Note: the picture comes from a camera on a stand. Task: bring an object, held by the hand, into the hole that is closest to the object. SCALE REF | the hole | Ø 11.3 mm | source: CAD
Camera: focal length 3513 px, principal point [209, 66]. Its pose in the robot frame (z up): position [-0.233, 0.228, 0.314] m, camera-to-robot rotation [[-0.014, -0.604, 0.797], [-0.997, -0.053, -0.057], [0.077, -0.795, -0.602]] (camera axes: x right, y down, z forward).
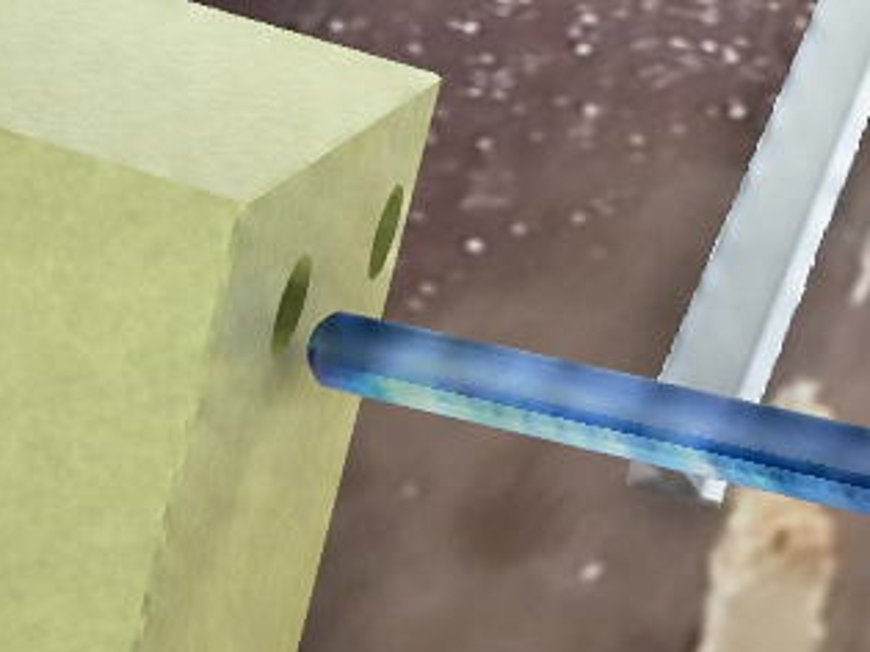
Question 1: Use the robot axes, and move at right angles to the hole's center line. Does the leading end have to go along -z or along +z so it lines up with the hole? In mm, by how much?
6 mm +z

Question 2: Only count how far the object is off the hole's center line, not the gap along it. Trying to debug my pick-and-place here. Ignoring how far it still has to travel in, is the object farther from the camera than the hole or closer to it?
Farther

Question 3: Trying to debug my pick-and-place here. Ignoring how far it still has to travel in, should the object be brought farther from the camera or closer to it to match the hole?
Closer

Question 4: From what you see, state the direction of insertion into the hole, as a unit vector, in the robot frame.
[0.38, 0.93, 0.00]

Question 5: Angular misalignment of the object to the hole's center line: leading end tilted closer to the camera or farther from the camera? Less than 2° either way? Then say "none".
Farther

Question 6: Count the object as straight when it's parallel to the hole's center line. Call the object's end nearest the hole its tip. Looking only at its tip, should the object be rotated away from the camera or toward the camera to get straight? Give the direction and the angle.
Toward the camera, 20°

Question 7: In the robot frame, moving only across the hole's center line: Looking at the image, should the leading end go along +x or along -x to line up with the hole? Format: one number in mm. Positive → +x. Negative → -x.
-2

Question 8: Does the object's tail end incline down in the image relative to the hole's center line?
No

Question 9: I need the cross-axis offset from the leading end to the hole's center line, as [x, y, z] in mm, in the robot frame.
[-1.9, 0.8, 5.9]

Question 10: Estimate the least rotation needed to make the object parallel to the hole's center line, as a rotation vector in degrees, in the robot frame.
[15, -6, 12]

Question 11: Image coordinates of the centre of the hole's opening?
[291, 305]

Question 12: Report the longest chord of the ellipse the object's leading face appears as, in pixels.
78

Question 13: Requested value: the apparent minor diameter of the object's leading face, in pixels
40

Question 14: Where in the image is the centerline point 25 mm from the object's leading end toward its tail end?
[536, 395]

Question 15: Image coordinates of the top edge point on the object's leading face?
[331, 308]

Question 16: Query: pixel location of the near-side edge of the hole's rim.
[280, 302]

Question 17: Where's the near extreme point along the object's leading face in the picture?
[302, 341]

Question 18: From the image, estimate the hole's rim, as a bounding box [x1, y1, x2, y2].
[271, 251, 311, 359]

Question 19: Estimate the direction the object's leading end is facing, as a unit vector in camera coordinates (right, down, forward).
[-0.82, -0.15, 0.56]

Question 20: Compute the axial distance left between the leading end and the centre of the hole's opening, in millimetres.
3

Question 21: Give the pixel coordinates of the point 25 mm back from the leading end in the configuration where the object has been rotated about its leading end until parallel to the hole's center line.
[556, 421]

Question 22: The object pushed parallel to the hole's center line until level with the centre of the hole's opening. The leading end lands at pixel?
[293, 337]
